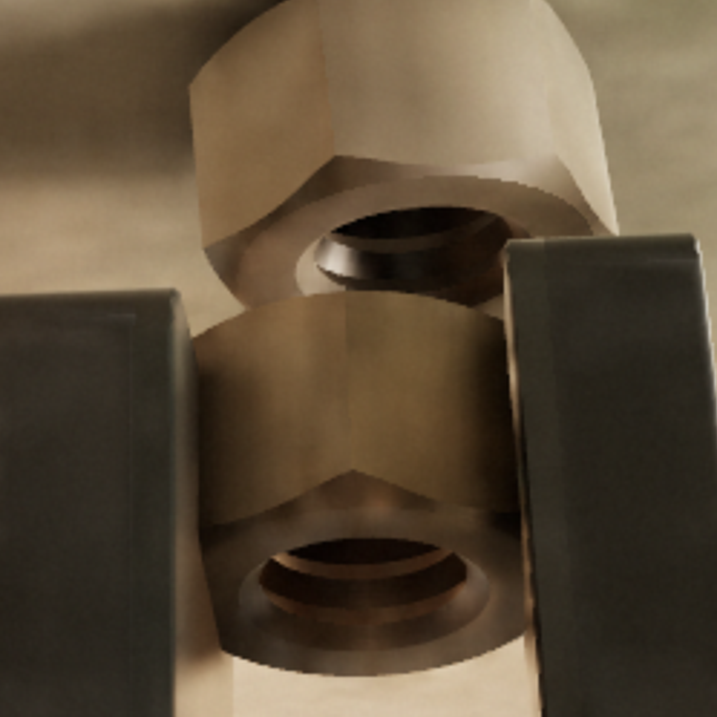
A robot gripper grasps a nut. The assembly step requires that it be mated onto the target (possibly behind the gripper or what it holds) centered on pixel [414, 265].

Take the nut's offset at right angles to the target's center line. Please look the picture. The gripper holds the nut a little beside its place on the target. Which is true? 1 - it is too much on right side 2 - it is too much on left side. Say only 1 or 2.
2
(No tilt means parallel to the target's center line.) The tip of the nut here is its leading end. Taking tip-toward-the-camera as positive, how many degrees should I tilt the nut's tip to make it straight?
5 degrees
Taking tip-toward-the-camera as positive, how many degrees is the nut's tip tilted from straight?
-5 degrees
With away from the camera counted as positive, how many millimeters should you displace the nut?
-3.3 mm
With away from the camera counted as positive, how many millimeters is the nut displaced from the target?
3.3 mm
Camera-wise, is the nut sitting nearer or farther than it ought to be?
farther
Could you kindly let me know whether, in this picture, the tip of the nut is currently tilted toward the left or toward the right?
The tip is tilted toward the right.
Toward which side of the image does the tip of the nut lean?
Right
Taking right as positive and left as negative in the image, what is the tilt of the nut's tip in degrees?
3°
